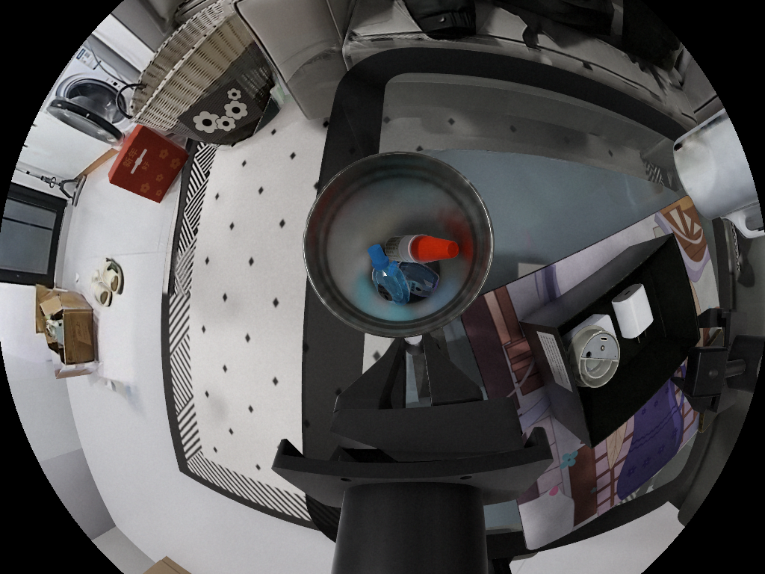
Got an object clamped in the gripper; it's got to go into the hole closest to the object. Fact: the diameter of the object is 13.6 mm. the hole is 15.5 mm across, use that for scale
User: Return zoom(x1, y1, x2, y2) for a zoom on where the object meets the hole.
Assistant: zoom(370, 320, 470, 420)
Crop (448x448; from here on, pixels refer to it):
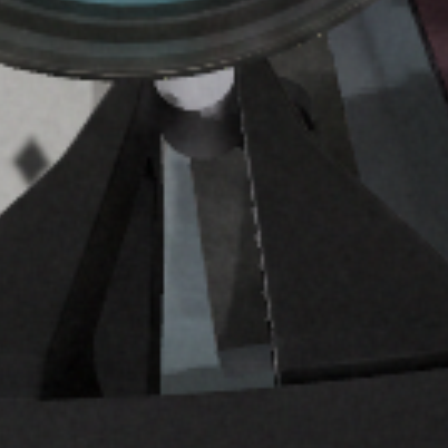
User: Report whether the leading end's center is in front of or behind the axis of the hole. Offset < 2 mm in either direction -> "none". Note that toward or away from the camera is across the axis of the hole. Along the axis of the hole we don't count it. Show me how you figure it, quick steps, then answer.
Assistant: Leading end at (204, 117), hole at (269, 115)
Gap along the axis ≈ 24.2 mm
Pushed straight in, it lands at (217, 178)
Its miss has a component of 53.4 px toward the viewer
Scale that way ≈ 5.44 px/mm
Offset = 53.4 / 5.44 = 9.8 mm
=> in front
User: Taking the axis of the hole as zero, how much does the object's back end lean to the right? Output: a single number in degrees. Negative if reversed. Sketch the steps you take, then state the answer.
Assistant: Leading end at (204, 117)
10 mm back along its center line: (197, 88)
If it were straight, that would be at (198, 88)
The difference has a component of 0.9 px to the left
At about 7.12 px/mm, that's 0.9 / 7.12 = 0.1 mm
Its back end leans asin(0.1 / 10) = 1° that way, so its leading end points to the right
=> -1
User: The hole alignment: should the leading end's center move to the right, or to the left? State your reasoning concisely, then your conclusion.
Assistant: Leading end at (204, 117), hole at (269, 115)
Gap along the axis ≈ 24.2 mm
Pushed straight in, it lands at (217, 178)
Its miss has a component of 60.6 px to the left
Scale that way ≈ 5.98 px/mm
Offset = 60.6 / 5.98 = 10.1 mm
=> right
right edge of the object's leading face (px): (250, 110)
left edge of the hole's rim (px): (224, 123)
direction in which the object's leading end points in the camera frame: [0.21, 0.61, 0.77]
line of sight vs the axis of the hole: 25°
